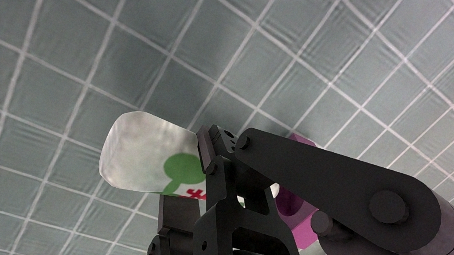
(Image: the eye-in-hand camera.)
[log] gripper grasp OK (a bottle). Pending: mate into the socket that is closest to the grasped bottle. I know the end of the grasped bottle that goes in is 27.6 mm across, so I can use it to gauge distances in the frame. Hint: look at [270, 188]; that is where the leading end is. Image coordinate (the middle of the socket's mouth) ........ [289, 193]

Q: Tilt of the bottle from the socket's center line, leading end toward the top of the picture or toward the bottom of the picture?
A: Up

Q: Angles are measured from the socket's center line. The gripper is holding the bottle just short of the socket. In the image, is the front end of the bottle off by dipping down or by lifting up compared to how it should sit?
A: up

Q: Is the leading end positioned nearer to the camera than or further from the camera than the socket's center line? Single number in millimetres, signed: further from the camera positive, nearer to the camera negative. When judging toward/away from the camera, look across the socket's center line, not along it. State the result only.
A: 13.3

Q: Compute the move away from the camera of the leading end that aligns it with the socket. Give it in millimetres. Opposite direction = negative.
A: -13.3

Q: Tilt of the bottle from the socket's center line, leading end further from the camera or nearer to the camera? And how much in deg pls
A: Further, 17°

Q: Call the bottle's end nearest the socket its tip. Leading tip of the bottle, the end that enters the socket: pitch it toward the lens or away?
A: Toward the lens
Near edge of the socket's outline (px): [304, 199]
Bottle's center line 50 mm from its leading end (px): [221, 174]
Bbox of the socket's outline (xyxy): [275, 172, 305, 216]
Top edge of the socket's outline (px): [295, 172]
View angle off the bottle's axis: 39°
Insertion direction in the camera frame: [0.87, 0.38, 0.31]
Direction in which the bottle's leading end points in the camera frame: [0.74, 0.33, 0.58]
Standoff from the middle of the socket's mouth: 7.6 mm
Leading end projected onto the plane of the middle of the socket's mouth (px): [278, 191]
